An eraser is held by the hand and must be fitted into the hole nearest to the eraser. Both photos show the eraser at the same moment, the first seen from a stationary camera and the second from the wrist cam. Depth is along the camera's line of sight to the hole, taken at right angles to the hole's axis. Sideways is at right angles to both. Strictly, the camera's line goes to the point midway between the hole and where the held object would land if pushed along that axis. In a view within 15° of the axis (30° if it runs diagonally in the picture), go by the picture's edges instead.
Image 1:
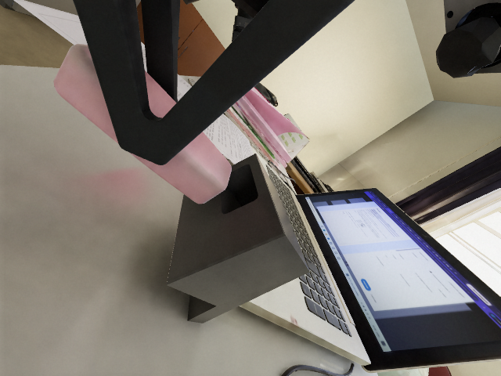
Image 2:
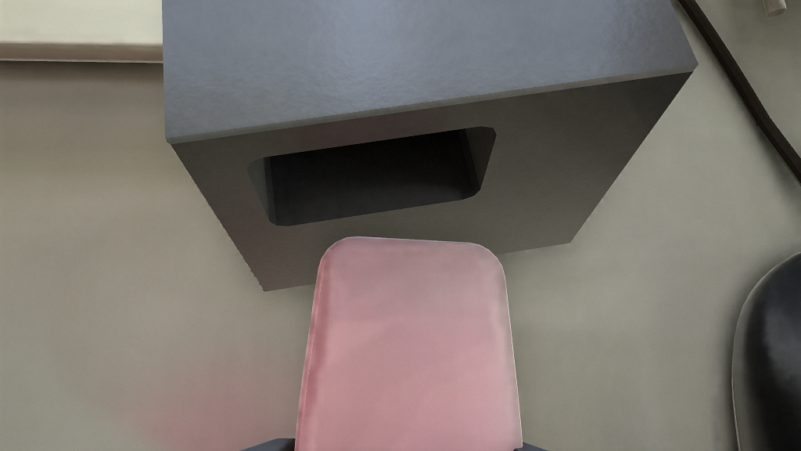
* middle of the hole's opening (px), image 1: (236, 186)
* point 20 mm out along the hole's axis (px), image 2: (402, 338)

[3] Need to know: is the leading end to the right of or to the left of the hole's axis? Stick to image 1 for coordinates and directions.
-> left

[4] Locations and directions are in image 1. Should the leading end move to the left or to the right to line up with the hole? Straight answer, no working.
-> right

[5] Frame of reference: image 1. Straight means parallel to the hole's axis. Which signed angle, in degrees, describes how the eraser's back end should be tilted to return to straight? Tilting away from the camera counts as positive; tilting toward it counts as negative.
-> -13°

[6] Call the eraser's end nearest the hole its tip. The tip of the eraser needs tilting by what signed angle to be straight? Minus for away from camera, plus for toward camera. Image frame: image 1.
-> -13°
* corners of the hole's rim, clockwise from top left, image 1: (220, 177), (249, 162), (259, 198), (221, 215)

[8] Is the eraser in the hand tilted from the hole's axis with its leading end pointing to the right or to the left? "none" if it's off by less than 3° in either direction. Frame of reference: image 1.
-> right

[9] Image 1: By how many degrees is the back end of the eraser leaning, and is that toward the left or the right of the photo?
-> 7°, toward the left.
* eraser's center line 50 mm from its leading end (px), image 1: (119, 92)
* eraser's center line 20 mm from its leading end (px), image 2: (403, 408)
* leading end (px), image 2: (404, 247)
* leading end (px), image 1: (219, 186)

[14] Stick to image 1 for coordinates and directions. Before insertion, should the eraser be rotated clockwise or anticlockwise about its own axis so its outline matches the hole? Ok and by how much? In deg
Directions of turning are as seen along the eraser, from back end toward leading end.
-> anticlockwise, 7°

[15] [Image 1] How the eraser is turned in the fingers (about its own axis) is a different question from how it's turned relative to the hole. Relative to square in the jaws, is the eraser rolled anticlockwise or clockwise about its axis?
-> clockwise
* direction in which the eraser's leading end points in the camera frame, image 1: [0.62, 0.65, 0.44]
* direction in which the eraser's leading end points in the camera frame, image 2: [0.01, -0.98, 0.22]
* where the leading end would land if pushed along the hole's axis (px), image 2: (395, 199)
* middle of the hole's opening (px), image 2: (375, 181)
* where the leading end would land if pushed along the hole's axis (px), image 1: (226, 195)

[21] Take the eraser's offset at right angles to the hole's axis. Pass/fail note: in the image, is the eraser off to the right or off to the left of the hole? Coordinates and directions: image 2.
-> Off to the right

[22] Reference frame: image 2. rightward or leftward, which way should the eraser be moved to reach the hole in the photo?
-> leftward
